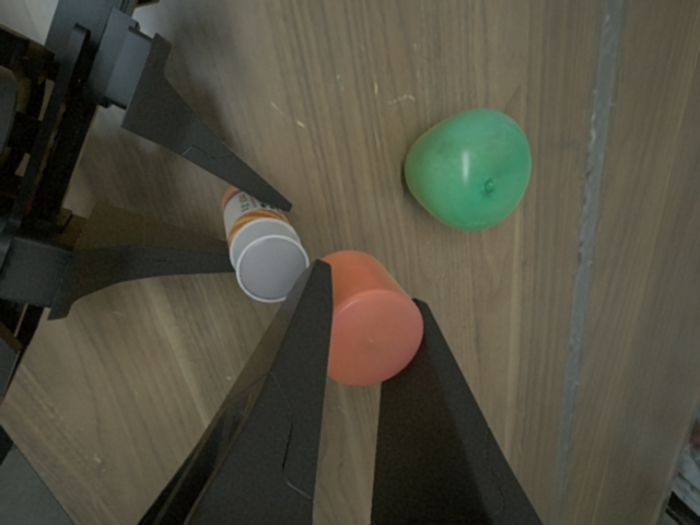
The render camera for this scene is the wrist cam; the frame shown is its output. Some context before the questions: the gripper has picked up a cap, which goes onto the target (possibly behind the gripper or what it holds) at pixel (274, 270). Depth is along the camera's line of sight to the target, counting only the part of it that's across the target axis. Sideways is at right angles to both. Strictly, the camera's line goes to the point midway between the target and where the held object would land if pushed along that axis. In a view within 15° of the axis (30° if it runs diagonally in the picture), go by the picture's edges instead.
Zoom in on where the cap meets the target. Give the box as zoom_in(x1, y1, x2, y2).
zoom_in(150, 50, 440, 340)
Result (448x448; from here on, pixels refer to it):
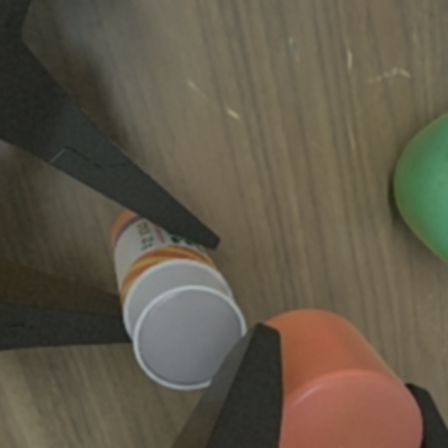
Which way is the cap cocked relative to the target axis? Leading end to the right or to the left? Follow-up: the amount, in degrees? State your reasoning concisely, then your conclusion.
Leading end at (301, 376)
20 mm back along its center line: (334, 434)
If it were straight, that would be at (341, 430)
The difference has a component of 7.9 px to the left
At about 6.27 px/mm, that's 7.9 / 6.27 = 1.3 mm
Its tail end leans asin(1.3 / 20) = 4° that way, so its leading end points to the right
Answer: 4° right
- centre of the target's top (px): (192, 339)
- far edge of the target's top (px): (218, 382)
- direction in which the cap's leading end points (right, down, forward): [-0.28, -0.39, 0.88]
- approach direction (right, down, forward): [-0.33, -0.36, 0.87]
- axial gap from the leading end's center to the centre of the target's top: 25.5 mm
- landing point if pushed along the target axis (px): (265, 327)
